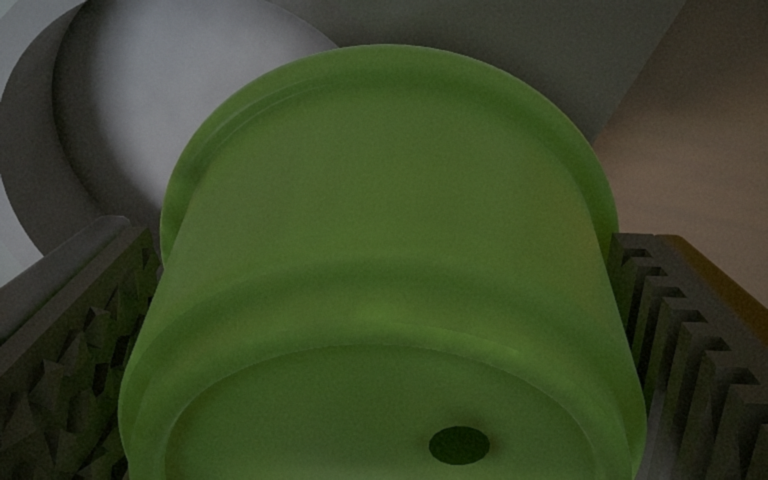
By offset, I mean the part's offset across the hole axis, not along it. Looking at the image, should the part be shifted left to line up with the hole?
Yes
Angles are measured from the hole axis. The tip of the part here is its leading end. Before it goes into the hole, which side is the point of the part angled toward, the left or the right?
It's angled toward the right.
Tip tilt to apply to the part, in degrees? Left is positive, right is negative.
+4°
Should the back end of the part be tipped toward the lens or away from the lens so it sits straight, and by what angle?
Toward the lens, 3°
